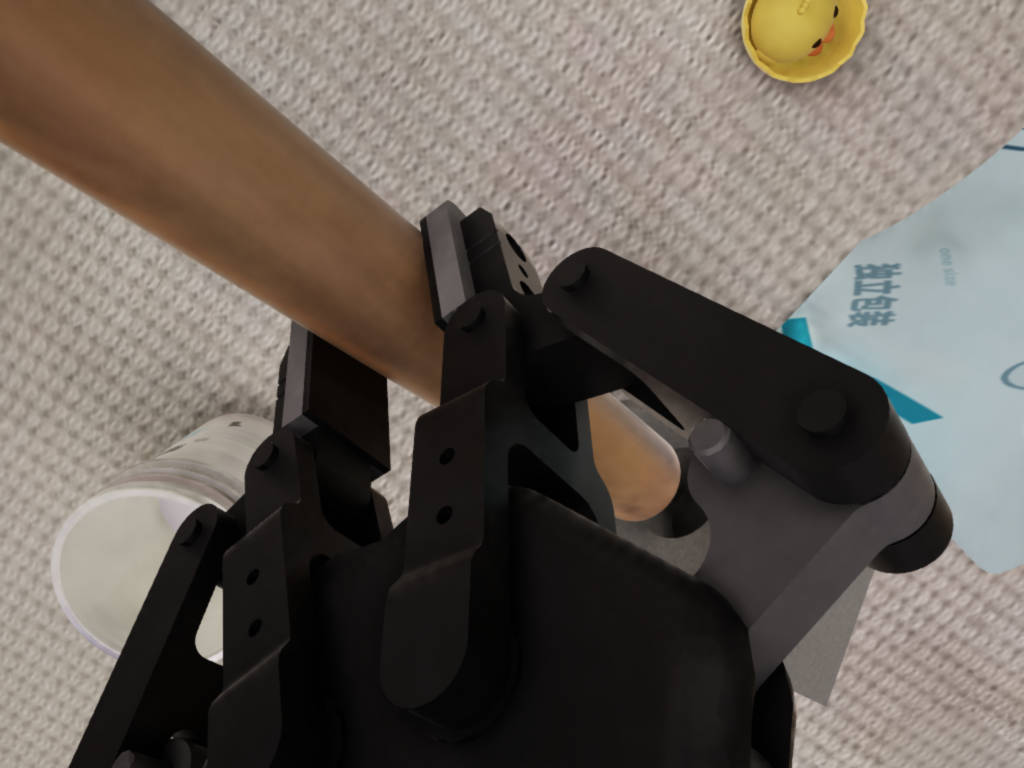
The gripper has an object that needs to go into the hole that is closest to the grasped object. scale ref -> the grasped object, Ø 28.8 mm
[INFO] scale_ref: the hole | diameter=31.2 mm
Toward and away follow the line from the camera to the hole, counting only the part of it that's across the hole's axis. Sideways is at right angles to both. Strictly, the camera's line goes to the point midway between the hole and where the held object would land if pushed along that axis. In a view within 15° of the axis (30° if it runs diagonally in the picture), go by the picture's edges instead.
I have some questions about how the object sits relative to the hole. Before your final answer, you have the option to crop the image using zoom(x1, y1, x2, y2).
zoom(490, 330, 760, 600)
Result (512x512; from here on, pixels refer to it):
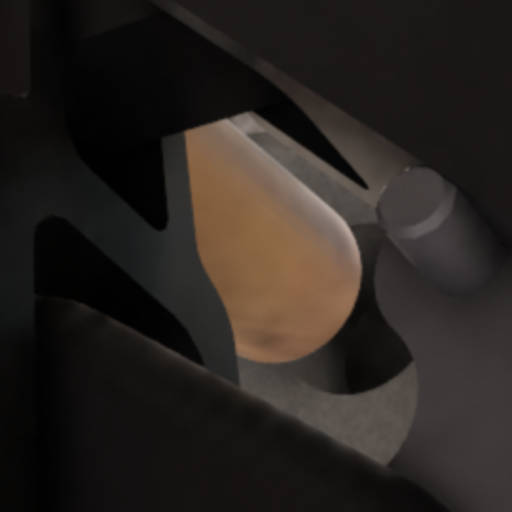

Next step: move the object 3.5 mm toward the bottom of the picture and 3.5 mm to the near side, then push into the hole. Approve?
No. That move goes the wrong way. Tilt the object's back end 10° to the far side, pivoting on its leading end. Move the object 3.5 mm toward the top of the picture and 3.5 mm to the near side. Then guide it straight in.

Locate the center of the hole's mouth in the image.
[355, 306]

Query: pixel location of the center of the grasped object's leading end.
[282, 280]

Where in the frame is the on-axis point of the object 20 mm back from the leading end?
[230, 243]

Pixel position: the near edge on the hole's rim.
[419, 351]

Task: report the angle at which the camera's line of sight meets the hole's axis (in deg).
37

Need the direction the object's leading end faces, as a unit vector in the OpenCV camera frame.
[0.52, 0.38, 0.76]

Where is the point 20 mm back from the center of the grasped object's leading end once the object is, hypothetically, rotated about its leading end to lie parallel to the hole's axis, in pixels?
[215, 233]

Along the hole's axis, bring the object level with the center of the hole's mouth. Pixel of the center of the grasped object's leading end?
[330, 314]

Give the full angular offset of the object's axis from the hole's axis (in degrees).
10
